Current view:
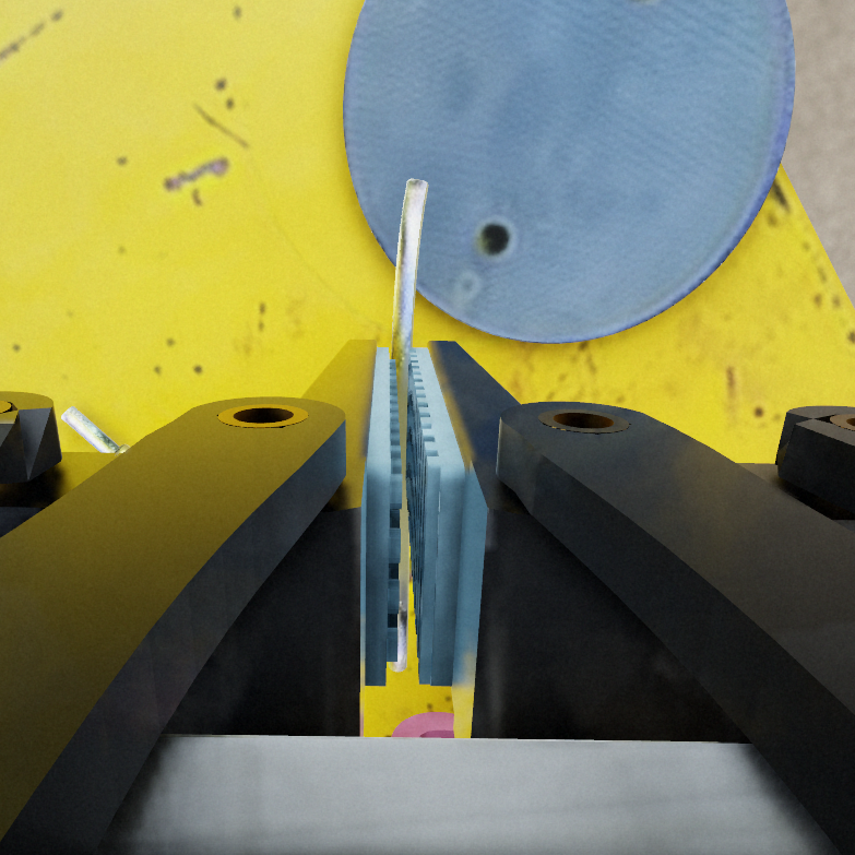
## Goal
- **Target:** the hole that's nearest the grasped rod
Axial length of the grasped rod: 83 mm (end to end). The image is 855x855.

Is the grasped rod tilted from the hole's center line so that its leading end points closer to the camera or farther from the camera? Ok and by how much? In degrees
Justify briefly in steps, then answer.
If it were straight, the grasped rod would be seen about 58° from end-on
It's seen about 61° from end-on
Its tail end leans 61 - 58 = 3° farther from the camera, so its leading end points closer to the camera
So: closer, 3°

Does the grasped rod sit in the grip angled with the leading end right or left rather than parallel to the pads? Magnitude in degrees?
left, 1°

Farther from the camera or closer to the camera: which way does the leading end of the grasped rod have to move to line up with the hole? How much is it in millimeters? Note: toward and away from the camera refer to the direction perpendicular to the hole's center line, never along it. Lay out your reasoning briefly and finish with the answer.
Leading end at (397, 668), hole at (442, 743)
Gap along the axis ≈ 12.6 mm
Pushed straight in, it lands at (394, 726)
Its miss has a component of 12.8 px farther from the camera
Scale that way ≈ 3.44 px/mm
Offset = 12.8 / 3.44 = 3.7 mm
So: closer, 3.7 mm

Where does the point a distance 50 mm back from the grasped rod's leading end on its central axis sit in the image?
(407, 394)

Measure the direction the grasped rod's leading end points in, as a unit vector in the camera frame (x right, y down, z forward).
[-0.03, 0.97, 0.26]

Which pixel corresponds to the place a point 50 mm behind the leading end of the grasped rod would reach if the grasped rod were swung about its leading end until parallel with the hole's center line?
(410, 397)

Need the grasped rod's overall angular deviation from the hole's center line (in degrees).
3°
